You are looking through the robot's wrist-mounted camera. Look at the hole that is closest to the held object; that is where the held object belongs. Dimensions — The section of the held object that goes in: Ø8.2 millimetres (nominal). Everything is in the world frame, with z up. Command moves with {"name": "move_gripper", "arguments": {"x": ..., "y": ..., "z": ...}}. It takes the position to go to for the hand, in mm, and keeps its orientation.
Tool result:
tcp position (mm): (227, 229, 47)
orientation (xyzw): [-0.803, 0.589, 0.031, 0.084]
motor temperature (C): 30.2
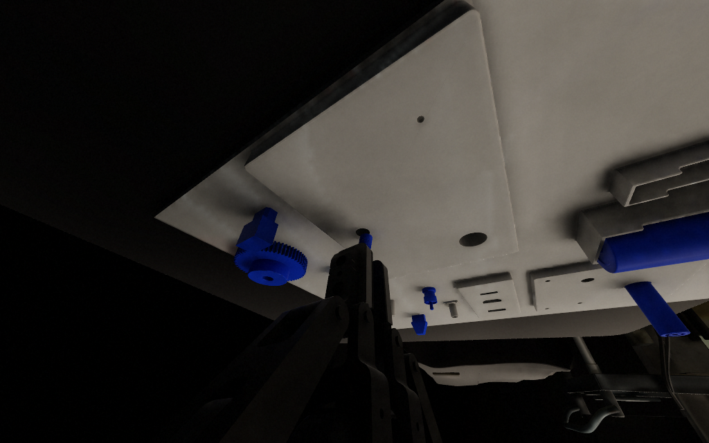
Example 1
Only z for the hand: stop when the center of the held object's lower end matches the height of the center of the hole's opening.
{"name": "move_gripper", "arguments": {"x": 227, "y": 229, "z": 45}}
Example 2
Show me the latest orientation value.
[-0.803, 0.589, 0.031, 0.084]
